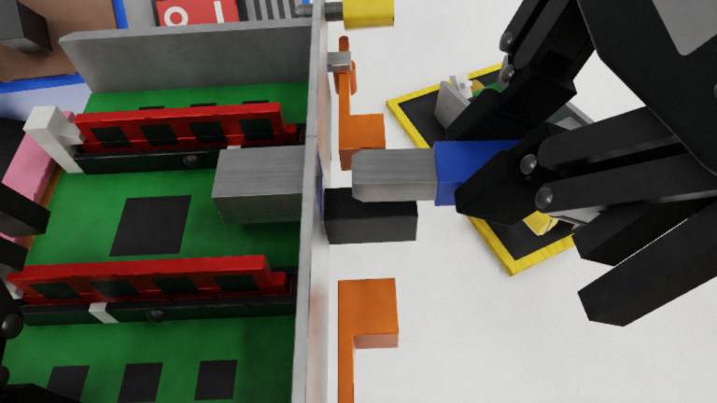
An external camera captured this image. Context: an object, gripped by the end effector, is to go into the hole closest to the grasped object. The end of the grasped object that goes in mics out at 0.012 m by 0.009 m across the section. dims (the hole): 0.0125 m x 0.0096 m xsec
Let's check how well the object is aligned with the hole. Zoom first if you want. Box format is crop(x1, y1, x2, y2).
crop(260, 70, 480, 290)
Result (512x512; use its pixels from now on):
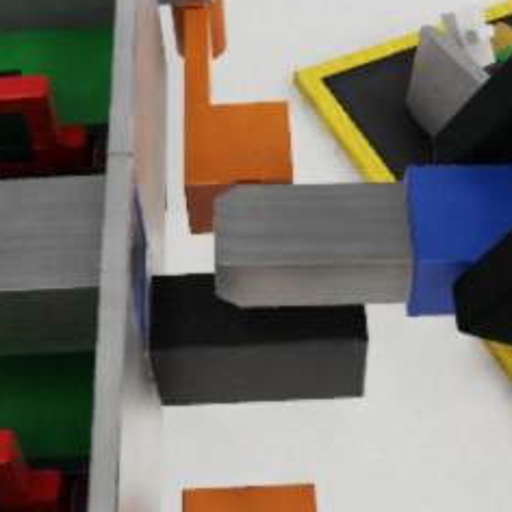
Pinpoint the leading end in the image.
(215, 247)
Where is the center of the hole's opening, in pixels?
(139, 260)
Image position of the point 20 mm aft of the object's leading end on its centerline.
(381, 242)
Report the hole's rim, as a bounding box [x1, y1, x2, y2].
[132, 192, 145, 328]
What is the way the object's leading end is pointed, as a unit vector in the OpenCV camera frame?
[-1.00, 0.02, 0.03]
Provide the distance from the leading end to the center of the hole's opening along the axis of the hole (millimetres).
9
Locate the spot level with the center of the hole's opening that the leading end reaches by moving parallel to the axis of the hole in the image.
(137, 250)
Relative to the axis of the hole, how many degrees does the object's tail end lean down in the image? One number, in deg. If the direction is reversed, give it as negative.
1
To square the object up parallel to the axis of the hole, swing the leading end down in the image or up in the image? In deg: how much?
1 degree down
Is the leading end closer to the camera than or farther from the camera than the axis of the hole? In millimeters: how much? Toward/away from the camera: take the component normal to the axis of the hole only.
Unclear from this view: somewhere between 5 mm closer and 5 mm farther. I'd look again from closer, or from another side.
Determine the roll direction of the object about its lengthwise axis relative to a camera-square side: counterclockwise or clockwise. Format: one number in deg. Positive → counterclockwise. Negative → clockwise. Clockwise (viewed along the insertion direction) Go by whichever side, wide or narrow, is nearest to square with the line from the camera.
-35
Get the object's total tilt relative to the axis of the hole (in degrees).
1
